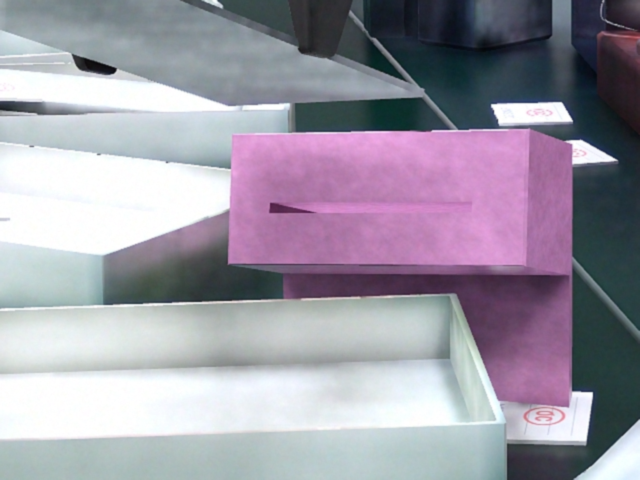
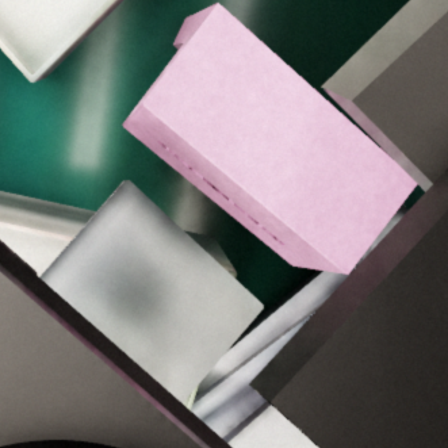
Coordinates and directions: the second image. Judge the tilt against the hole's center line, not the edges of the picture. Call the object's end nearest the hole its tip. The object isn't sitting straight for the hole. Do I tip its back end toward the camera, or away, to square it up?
Away

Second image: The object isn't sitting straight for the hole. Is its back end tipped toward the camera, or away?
Toward

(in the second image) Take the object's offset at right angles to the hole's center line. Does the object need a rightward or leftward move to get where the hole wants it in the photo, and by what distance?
Leftward, 3.3 mm

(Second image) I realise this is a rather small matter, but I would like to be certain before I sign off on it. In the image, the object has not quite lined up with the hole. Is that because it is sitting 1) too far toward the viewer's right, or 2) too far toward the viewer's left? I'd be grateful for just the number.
1

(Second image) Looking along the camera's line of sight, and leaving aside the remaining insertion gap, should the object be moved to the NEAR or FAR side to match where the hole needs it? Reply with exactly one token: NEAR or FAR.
FAR

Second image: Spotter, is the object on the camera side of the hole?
Yes

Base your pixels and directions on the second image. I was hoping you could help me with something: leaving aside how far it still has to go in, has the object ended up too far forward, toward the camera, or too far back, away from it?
forward

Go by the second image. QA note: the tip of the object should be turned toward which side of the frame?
Left

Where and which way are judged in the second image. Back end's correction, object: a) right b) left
a

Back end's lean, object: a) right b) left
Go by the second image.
b
